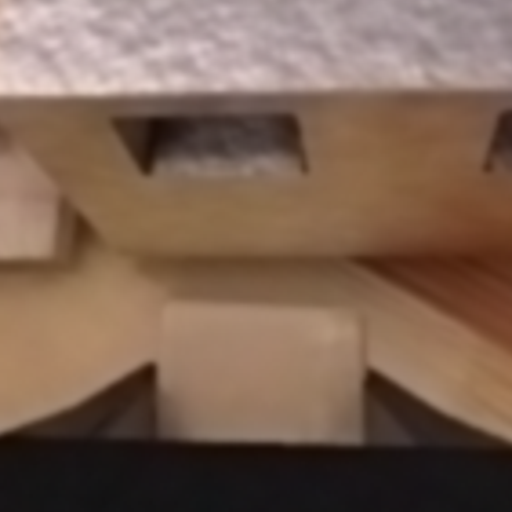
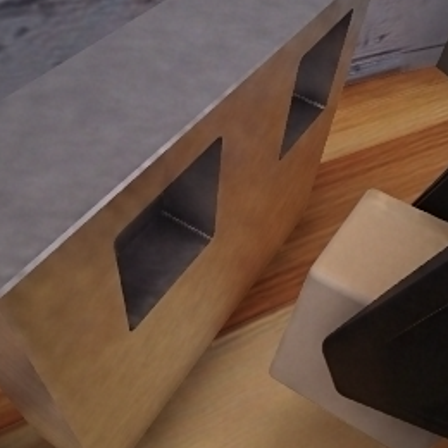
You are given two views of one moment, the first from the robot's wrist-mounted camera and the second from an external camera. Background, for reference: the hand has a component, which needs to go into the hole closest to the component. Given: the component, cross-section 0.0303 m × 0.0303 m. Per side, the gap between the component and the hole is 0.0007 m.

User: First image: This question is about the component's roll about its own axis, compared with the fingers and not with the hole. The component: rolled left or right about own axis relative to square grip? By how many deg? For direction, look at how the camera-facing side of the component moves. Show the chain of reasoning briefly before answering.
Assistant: Across its leading end, its midline runs from (161, 317) to (349, 326)
Square in the fingers, that would run from (161, 319) to (350, 324)
So it's rolled about 6° right
Final answer: Right, 6°
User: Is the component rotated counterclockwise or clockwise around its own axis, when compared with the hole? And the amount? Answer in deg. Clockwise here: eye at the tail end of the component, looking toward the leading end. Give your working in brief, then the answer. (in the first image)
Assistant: Across its leading end, its midline runs from (161, 317) to (349, 326)
Matched to the hole, that would run from (162, 321) to (351, 322)
So it's rolled about 12° clockwise
Final answer: Clockwise, 12°
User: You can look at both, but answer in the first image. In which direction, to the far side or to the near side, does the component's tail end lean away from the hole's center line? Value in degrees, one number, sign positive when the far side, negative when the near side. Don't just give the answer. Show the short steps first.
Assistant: If it were straight, the component would be seen about 81° from end-on
It's seen about 80° from end-on
Its tail end leans 81 - 80 = 1° to the near side, so its leading end points to the far side
Final answer: -1
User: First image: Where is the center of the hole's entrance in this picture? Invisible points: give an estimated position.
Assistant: (214, 147)
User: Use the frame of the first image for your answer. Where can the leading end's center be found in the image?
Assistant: (256, 321)
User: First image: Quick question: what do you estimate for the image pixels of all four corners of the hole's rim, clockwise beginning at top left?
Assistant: (106, 116), (297, 113), (308, 174), (143, 176)
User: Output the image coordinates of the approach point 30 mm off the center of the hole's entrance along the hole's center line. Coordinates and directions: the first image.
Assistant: (205, 336)
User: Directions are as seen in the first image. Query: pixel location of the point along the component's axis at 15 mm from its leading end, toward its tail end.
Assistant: (253, 431)
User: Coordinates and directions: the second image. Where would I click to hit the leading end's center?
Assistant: (317, 279)
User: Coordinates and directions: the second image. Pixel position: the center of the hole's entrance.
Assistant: (174, 237)
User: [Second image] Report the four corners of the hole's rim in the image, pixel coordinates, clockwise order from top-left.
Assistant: (112, 239), (223, 132), (214, 237), (130, 334)
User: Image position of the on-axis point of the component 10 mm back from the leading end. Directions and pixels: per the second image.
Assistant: (365, 305)
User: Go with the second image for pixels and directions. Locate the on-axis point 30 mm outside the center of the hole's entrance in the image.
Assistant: (309, 313)
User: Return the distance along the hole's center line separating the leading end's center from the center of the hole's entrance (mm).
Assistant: 27.9 mm
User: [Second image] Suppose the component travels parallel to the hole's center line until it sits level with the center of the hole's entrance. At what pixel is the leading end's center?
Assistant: (197, 215)
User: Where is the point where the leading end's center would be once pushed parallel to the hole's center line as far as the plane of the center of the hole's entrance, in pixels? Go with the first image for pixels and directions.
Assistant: (259, 148)
